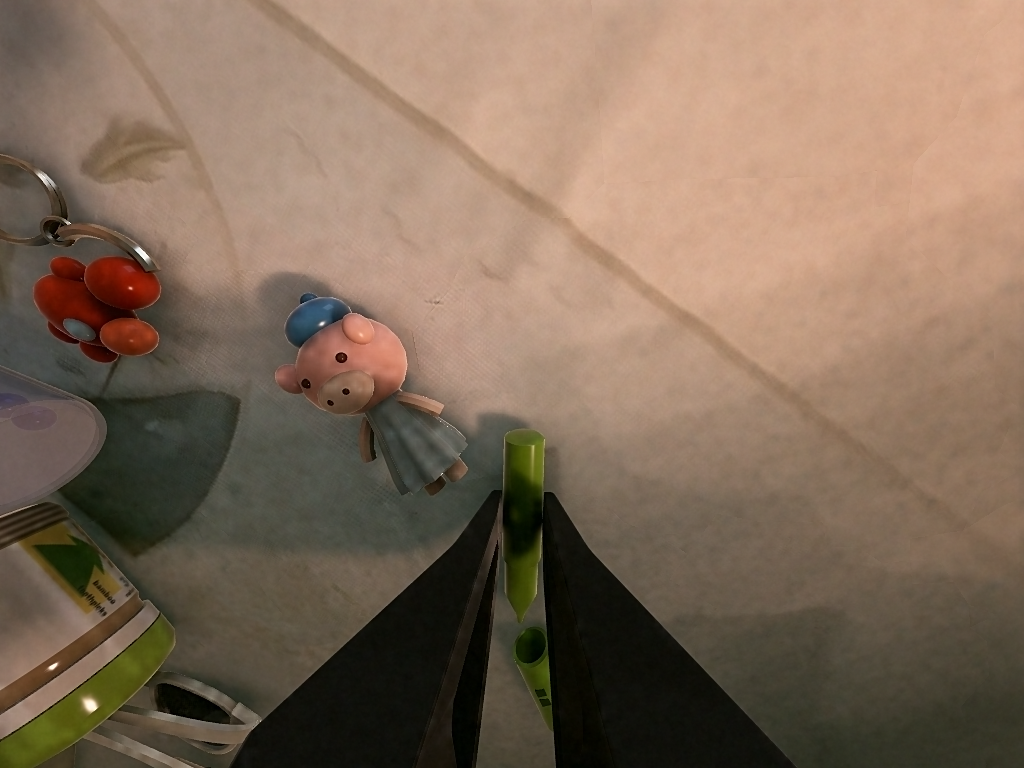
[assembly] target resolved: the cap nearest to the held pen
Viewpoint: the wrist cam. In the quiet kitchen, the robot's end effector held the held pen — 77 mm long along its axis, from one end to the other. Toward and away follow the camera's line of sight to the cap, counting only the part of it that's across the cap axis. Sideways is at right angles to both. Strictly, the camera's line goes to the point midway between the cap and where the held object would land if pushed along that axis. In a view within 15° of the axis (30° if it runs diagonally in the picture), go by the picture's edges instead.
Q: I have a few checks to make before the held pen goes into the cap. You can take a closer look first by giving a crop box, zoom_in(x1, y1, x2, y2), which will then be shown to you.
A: zoom_in(470, 550, 610, 690)
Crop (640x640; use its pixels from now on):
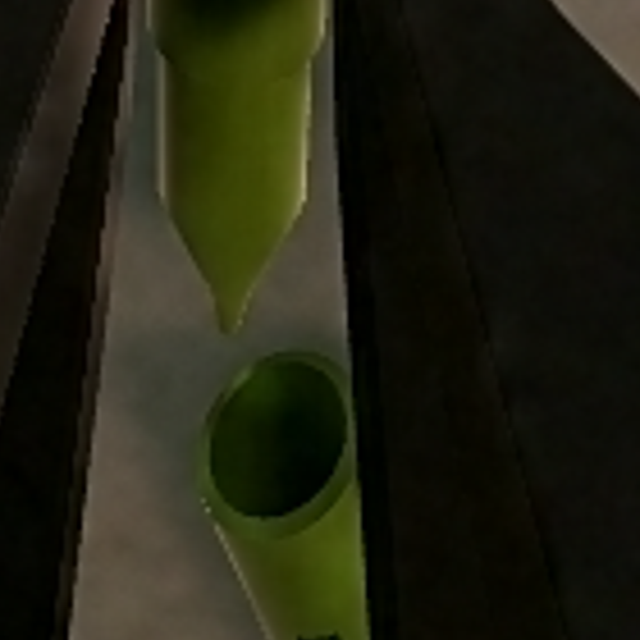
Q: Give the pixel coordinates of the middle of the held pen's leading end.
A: [228, 326]
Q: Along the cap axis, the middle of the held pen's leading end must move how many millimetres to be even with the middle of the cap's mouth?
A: 12.5 mm
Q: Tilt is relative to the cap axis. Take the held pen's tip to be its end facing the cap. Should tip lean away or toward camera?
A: toward
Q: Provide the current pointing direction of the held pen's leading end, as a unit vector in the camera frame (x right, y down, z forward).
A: [-0.01, 0.97, 0.24]
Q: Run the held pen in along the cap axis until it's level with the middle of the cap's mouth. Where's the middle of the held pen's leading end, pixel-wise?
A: [280, 437]
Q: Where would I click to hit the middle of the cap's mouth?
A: [277, 437]
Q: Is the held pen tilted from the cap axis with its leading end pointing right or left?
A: left
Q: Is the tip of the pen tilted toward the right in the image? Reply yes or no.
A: no
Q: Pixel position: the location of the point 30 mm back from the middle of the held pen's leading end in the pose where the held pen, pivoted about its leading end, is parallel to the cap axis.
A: [96, 40]
